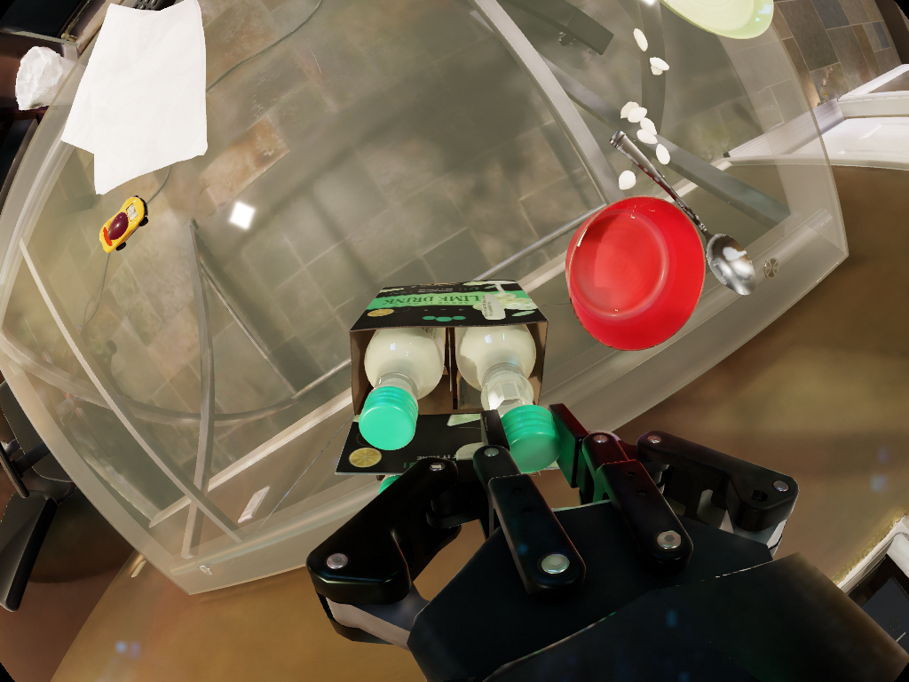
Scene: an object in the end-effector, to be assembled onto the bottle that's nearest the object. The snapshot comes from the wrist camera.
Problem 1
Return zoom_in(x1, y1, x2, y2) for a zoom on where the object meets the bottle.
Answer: zoom_in(480, 360, 590, 470)
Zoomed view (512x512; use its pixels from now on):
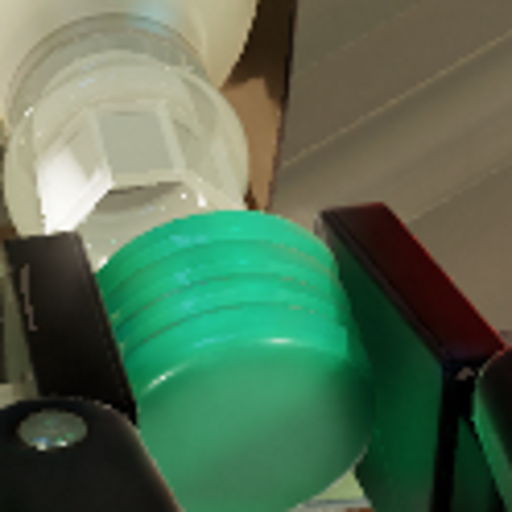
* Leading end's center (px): (207, 306)
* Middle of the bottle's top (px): (149, 258)
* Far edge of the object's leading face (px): (231, 392)
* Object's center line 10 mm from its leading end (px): (227, 383)
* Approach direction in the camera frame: [-0.01, -0.36, 0.93]
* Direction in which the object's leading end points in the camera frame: [-0.04, -0.53, 0.85]
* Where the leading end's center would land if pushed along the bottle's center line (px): (201, 285)

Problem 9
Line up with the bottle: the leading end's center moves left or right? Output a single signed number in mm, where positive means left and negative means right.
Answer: 4.1

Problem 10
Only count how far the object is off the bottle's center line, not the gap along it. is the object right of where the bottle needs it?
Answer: yes

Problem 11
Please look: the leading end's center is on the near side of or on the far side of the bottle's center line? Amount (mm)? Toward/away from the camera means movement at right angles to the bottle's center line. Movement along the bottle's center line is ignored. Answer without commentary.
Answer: 4.6 mm to the far side

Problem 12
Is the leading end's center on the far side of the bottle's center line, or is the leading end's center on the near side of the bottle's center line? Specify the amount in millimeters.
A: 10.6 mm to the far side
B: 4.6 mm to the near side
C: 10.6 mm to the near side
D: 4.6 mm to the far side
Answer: D

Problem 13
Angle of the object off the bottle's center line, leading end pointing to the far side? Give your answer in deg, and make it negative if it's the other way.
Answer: -11

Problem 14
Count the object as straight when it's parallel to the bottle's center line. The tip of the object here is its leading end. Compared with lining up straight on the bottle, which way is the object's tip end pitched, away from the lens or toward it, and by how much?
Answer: Toward the lens, 11°
